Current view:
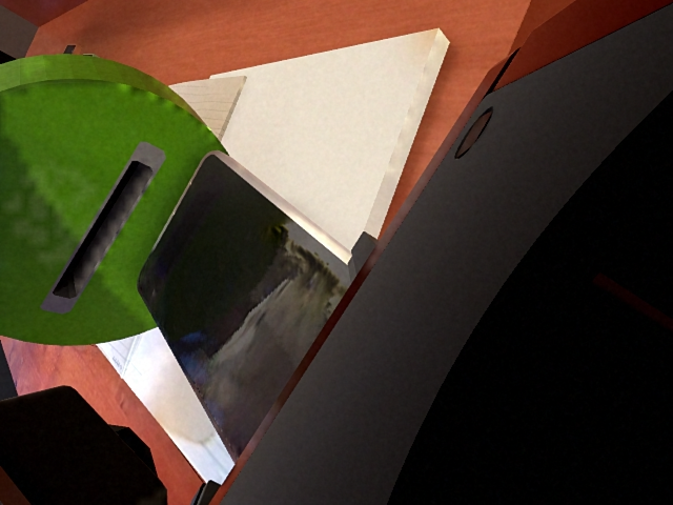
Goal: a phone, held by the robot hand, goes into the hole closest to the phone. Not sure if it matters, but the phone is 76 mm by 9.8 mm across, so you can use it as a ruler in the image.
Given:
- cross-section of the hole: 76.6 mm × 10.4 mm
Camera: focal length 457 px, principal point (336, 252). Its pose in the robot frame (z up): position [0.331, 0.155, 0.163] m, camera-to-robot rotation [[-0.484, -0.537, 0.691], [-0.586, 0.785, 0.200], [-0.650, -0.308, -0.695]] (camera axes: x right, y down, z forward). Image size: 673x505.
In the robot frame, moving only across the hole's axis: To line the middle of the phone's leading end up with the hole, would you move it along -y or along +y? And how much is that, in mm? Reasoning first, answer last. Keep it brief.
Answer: Move right ≈ -33.0 mm, along [0.00, -0.70, -0.71]
Move to the far side ≈ 1.0 mm, along [0.00, 0.71, -0.70]
y: -33.0 × -0.7 + 1.0 × 0.71 = 23.8 mm
Answer: 23.8 mm +y
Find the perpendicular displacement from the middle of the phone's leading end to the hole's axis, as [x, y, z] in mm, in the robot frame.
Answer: [0.0, 23.9, 22.8]
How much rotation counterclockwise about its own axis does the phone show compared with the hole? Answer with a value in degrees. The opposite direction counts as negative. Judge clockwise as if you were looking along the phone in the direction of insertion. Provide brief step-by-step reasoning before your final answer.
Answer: Across its leading end, its midline runs from (144, 278) to (213, 155)
Matched to the hole, that would run from (143, 278) to (214, 156)
So it's rolled about 1° counterclockwise
Answer: 1
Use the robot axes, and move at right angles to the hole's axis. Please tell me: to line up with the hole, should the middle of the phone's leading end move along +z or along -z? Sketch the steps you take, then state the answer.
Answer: Move right ≈ -33.0 mm, along [0.00, -0.70, -0.71]
Move to the far side ≈ 1.0 mm, along [0.00, 0.71, -0.70]
z: -33.0 × -0.71 + 1.0 × -0.7 = 22.7 mm
Answer: +z
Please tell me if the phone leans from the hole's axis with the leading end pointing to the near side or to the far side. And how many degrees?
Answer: 1° to the far side
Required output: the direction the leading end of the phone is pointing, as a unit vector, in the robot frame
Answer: [0.99, 0.10, 0.07]
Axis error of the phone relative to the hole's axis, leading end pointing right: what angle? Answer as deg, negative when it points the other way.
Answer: -7
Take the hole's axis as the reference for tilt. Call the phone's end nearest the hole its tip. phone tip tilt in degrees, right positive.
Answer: -7
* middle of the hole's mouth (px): (102, 233)
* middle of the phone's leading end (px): (178, 218)
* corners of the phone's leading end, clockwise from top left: (205, 151), (221, 159), (153, 280), (135, 276)
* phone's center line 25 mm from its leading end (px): (198, 243)
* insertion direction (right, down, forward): [-0.48, -0.54, 0.69]
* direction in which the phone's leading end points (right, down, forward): [-0.58, -0.48, 0.65]
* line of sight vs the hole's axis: 31°
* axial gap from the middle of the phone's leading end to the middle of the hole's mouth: 8.6 mm
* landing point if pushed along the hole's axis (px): (173, 209)
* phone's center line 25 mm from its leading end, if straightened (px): (192, 246)
